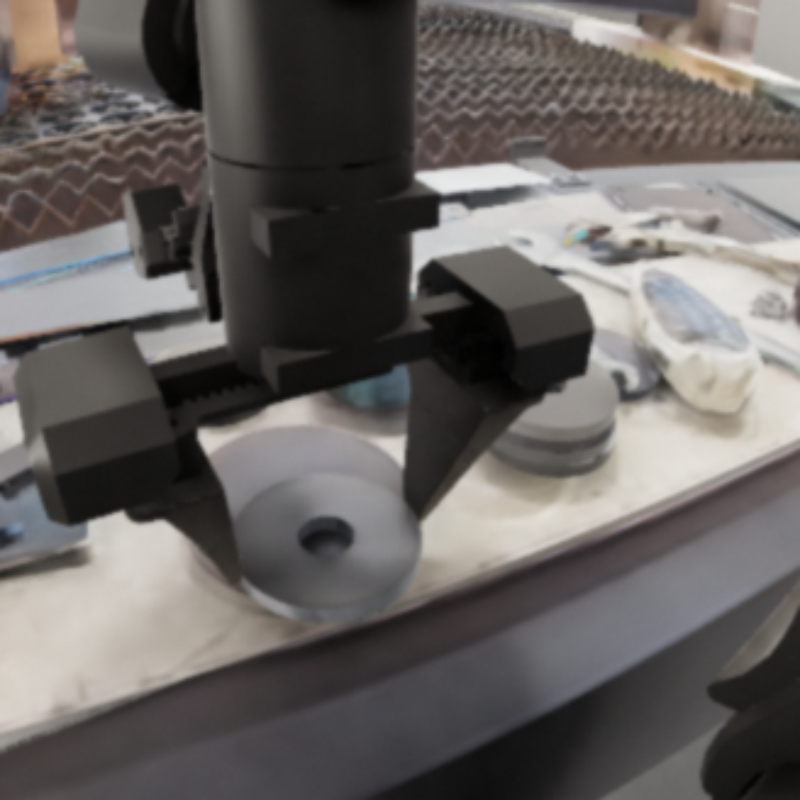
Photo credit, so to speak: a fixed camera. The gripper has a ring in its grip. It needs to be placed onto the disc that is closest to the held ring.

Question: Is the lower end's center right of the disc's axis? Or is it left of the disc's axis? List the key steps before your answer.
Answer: Lower end at (326, 549), disc at (297, 496)
Gap along the axis ≈ 1.7 mm
Pushed straight on, it lands at (326, 552)
Its miss has a component of 28.1 px right
Scale that way ≈ 2.45 px/mm
Offset = 28.1 / 2.45 = 11.5 mm
So: Right

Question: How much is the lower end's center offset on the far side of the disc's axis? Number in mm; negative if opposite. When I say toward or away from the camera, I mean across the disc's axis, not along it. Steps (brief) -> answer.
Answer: Lower end at (326, 549), disc at (297, 496)
Gap along the axis ≈ 1.7 mm
Pushed straight on, it lands at (326, 552)
Its miss has a component of 56.0 px toward the camera
Scale that way ≈ 1.72 px/mm
Offset = 56.0 / 1.72 = 32.6 mm
So: -32.6

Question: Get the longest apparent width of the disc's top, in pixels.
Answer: 234 px

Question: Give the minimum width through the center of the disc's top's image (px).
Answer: 160 px

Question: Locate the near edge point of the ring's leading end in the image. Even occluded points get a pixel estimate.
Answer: (328, 623)

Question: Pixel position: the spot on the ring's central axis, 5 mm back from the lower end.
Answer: (326, 540)

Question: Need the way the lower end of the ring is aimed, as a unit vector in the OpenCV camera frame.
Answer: [0.03, 0.76, 0.65]

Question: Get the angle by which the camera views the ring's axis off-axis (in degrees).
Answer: 44°

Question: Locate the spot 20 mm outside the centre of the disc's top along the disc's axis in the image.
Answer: (296, 460)
